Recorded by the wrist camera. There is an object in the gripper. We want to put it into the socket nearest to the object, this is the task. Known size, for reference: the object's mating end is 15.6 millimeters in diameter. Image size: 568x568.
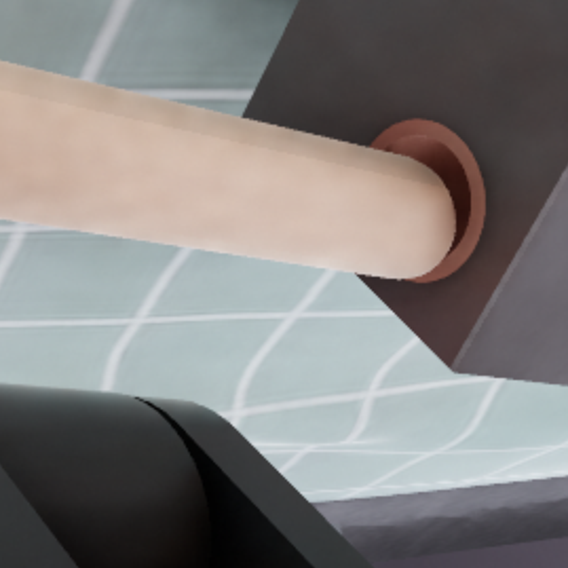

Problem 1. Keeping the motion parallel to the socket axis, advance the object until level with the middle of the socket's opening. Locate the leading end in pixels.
(419, 220)
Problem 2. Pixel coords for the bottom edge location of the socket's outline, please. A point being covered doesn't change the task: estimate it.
(411, 264)
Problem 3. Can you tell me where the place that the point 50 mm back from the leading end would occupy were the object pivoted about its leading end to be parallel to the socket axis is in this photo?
(88, 165)
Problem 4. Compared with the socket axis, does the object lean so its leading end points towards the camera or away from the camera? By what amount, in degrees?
Away, 12°
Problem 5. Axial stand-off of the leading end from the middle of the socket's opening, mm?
2.0 mm
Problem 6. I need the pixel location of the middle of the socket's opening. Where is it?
(416, 199)
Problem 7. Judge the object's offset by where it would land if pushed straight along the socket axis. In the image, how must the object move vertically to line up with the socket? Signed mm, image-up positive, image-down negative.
+2.6 mm
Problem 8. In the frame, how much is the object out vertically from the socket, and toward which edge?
2.6 mm, toward the bottom edge
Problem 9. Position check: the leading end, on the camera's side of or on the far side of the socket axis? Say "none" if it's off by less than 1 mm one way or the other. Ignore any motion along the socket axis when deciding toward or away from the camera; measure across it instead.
none
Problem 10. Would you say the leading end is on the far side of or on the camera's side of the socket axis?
Camera's side
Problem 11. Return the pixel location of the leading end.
(408, 218)
